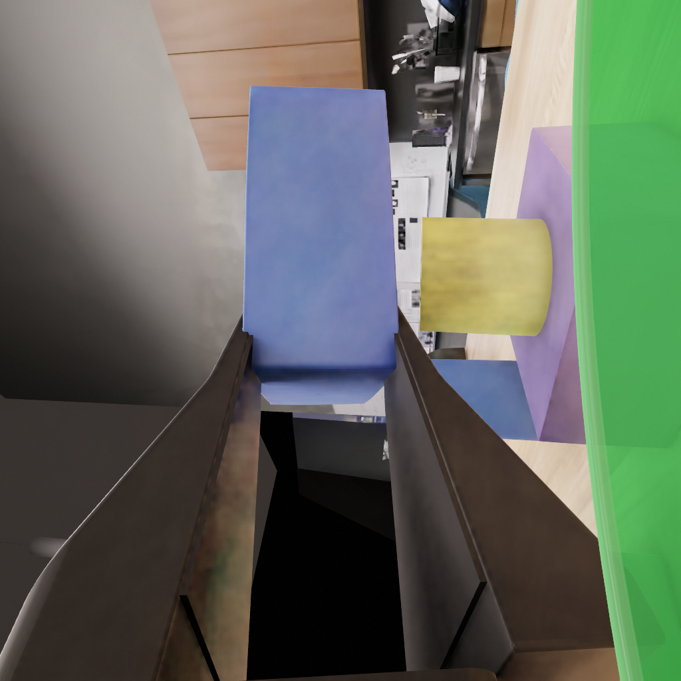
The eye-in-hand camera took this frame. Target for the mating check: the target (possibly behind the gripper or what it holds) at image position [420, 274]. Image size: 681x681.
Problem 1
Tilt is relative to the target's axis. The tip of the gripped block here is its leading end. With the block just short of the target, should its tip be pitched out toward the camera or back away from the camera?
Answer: Out toward the camera
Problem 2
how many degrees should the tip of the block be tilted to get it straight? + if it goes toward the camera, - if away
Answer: +12.9°
